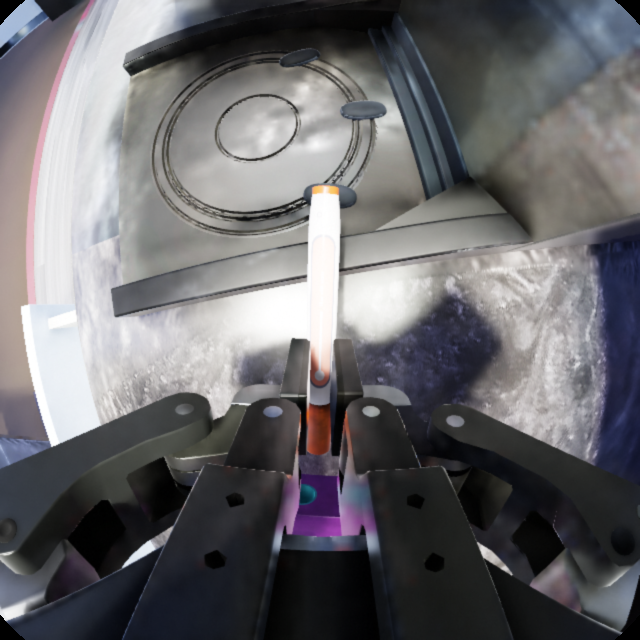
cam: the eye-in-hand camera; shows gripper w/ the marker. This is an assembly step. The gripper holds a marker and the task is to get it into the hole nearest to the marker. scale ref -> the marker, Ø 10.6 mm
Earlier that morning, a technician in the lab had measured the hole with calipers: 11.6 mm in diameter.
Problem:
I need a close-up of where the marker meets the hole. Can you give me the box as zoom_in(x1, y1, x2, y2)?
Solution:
zoom_in(200, 350, 380, 530)
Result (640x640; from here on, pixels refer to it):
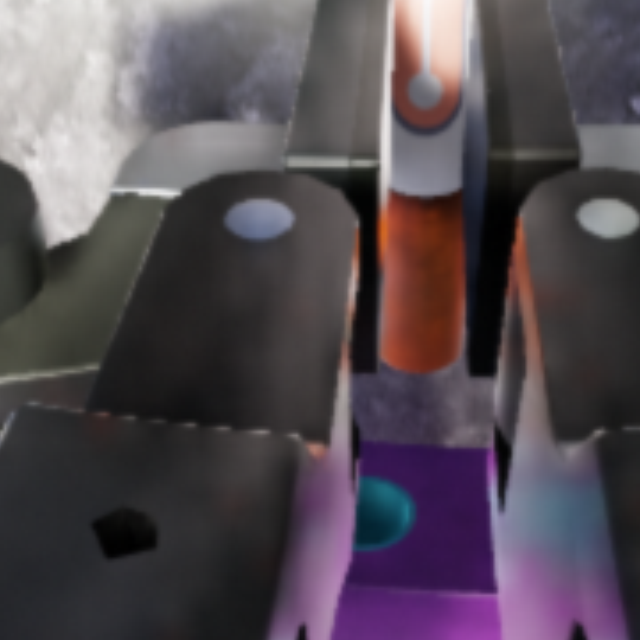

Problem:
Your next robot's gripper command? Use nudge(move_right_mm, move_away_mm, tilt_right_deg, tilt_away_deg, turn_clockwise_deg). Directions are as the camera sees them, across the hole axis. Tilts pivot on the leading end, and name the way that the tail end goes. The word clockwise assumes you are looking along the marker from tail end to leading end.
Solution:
nudge(-7.0, -3.7, -1, 2, 0)

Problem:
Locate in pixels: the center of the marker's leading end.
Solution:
[418, 345]

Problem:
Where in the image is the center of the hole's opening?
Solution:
[362, 512]

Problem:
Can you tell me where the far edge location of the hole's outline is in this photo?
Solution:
[362, 480]

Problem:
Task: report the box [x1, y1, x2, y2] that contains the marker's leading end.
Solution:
[374, 318, 463, 374]

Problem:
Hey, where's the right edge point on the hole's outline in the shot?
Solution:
[409, 512]

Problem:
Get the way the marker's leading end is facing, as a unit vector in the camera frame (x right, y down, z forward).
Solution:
[-0.03, 0.96, 0.28]

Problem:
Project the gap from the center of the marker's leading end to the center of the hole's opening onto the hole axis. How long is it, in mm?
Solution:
24.8 mm

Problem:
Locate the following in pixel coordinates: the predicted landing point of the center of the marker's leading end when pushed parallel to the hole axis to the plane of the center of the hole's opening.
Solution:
[417, 491]

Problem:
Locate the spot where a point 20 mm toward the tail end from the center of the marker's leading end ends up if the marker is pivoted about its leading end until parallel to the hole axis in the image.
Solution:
[420, 199]
